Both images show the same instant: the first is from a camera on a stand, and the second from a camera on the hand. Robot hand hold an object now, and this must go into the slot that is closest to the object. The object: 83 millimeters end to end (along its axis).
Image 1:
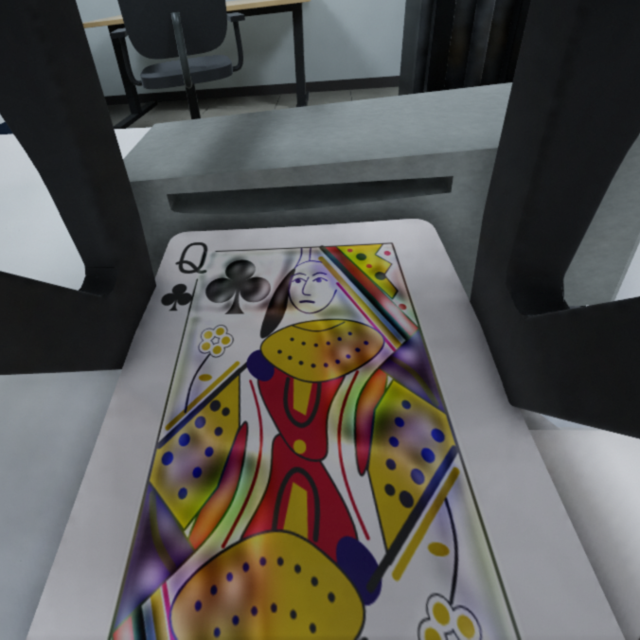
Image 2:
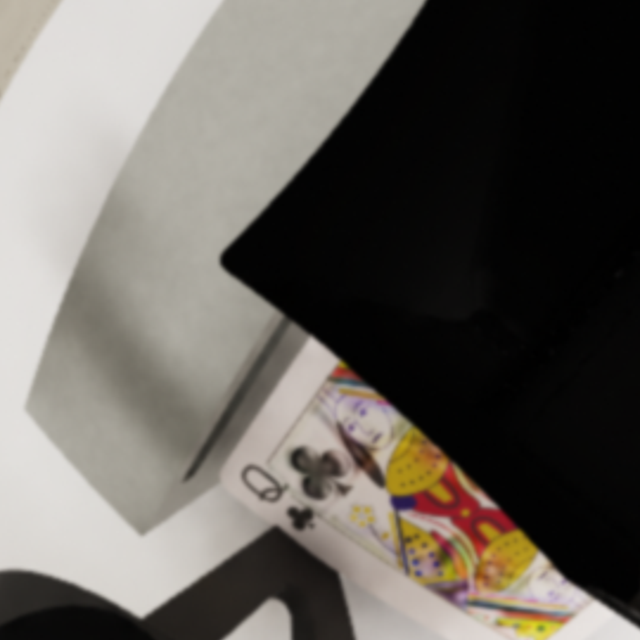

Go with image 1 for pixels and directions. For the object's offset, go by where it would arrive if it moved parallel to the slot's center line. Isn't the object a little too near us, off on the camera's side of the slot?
No

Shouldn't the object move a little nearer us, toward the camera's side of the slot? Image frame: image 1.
Yes

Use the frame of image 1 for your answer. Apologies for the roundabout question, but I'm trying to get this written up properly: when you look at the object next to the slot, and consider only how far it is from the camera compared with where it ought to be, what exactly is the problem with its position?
It's too far from the camera

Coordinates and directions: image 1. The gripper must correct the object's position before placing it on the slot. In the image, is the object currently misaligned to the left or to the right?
To the left

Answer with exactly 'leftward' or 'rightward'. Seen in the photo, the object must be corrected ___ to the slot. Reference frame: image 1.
rightward

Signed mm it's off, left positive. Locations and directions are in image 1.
2 mm

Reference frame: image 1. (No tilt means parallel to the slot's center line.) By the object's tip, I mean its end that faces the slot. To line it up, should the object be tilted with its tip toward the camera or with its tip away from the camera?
Tilt it 7° with its tip away from the camera.
